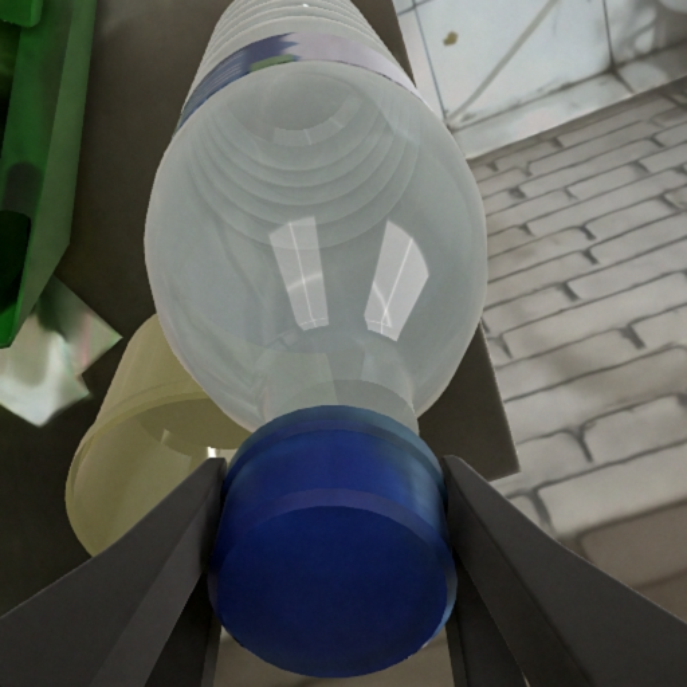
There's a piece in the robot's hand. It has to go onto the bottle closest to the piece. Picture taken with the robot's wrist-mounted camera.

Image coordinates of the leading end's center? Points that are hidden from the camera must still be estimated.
(334, 501)
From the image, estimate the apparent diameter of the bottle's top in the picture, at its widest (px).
154
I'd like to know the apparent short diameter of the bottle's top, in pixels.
116
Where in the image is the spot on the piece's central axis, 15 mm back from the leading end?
(332, 570)
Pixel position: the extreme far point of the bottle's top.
(349, 497)
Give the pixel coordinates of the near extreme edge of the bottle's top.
(336, 379)
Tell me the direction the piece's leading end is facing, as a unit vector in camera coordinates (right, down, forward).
[0.01, -0.43, 0.90]
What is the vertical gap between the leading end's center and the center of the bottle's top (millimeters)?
11
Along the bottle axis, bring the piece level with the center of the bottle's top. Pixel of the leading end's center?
(329, 454)
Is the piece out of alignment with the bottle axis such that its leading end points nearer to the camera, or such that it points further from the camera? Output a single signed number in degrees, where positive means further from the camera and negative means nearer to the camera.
7.7
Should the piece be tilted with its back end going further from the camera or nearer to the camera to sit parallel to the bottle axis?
further
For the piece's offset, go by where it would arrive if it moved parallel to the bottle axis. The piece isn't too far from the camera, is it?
Yes, it is.
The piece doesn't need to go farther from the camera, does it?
No, it doesn't.
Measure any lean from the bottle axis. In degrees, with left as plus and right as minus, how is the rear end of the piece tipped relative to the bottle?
+4.7°
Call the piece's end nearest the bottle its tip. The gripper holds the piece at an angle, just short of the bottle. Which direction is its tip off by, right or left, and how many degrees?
Right, 4.7 degrees
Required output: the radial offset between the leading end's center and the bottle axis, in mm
4
